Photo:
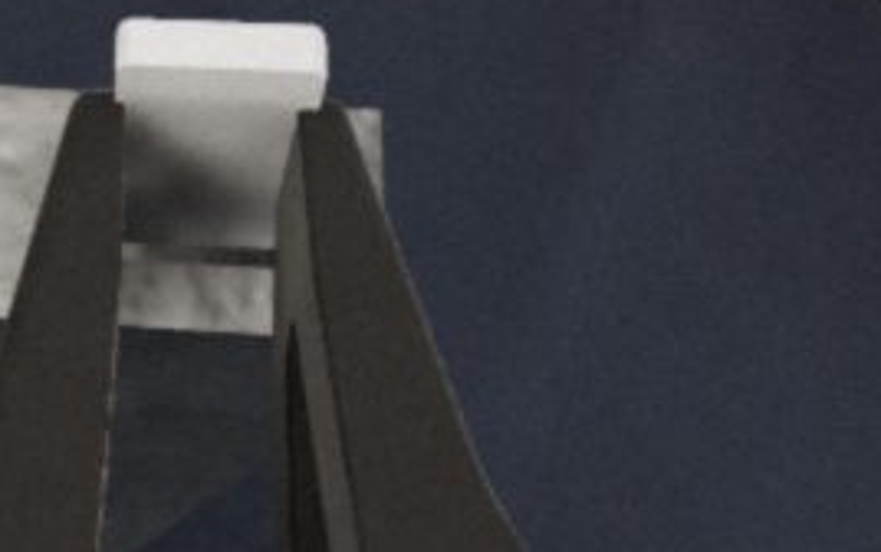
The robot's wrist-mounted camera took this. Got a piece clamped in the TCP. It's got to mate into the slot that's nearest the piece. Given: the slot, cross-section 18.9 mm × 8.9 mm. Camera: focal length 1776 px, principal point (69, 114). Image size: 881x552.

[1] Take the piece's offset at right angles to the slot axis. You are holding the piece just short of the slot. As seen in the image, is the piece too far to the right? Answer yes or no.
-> Yes
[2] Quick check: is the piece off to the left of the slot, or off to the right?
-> It's off to the right.
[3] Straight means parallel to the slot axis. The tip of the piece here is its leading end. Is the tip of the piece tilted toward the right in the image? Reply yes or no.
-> yes
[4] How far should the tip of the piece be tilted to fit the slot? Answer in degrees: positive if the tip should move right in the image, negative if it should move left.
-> -5°
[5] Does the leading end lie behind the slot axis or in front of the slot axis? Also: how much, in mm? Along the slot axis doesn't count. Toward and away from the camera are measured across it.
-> 1.5 mm in front
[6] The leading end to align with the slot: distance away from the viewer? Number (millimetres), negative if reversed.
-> 1.5
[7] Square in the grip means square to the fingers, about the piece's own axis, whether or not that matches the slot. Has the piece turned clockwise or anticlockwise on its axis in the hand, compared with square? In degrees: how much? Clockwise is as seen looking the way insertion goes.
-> 1° clockwise
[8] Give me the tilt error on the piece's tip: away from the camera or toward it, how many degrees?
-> Toward the camera, 4°
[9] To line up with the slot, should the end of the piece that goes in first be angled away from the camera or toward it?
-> away
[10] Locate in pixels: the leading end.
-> (197, 222)
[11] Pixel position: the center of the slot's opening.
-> (188, 212)
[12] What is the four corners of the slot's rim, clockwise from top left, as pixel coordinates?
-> (75, 154), (302, 169), (302, 270), (70, 256)
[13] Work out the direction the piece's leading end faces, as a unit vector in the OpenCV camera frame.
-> [0.00, 0.48, 0.88]
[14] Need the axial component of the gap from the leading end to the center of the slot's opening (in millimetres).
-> 2.1
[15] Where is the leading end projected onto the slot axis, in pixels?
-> (190, 202)
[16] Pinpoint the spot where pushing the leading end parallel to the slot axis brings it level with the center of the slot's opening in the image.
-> (194, 231)
